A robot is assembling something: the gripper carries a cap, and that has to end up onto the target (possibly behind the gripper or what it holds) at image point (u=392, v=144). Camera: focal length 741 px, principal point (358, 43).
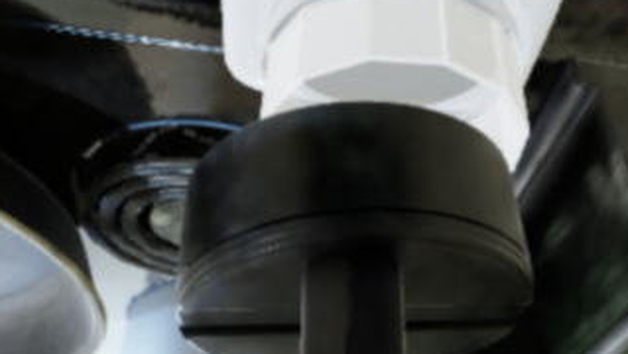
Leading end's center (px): (349, 195)
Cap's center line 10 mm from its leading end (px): (352, 249)
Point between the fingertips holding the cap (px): (356, 285)
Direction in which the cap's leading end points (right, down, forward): [-0.06, -0.75, 0.66]
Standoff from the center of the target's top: 11.0 mm
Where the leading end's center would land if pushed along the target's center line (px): (351, 143)
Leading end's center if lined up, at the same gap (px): (393, 196)
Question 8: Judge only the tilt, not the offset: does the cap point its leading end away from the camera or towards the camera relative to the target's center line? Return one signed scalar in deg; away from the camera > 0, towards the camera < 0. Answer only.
-1.5
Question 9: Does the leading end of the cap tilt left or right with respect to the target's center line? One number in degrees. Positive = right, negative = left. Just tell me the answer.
-5.0
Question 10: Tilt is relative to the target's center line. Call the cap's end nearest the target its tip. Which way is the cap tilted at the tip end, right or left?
Left
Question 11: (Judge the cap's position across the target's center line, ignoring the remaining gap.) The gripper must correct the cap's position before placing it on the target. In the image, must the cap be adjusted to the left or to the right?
To the right
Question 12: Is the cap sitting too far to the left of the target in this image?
Yes
